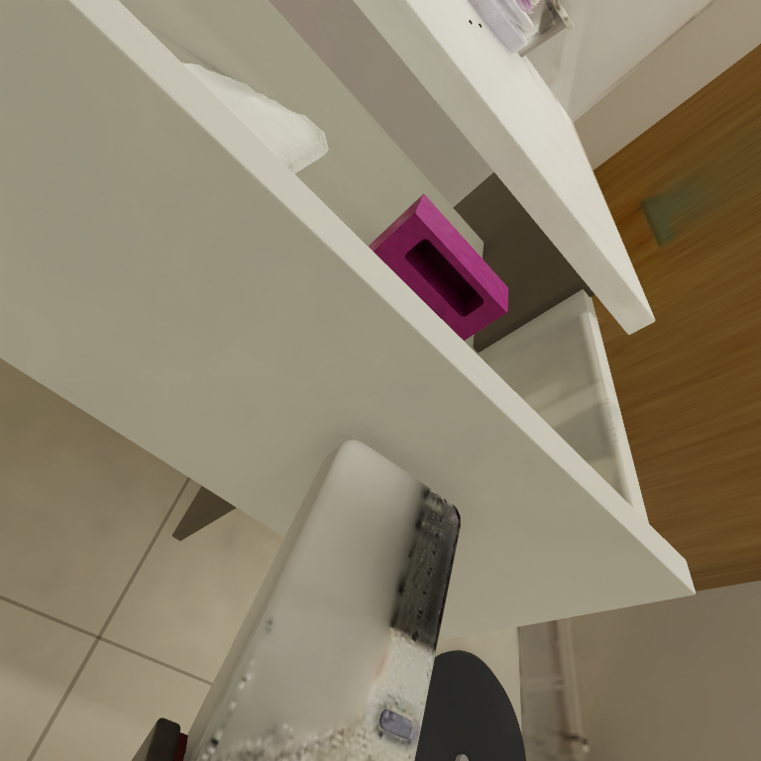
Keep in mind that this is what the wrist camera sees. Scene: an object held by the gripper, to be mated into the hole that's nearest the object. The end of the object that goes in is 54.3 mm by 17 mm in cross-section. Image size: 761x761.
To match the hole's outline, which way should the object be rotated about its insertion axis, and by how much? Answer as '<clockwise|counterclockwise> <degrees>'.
clockwise 9

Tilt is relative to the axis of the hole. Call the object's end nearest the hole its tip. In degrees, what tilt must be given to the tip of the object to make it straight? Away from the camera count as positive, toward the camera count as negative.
+5°

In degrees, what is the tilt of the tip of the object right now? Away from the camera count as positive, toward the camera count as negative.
-5°

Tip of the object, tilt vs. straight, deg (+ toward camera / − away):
5°

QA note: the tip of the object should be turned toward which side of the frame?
Left

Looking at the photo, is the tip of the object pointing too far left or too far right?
It's pointing too far right.
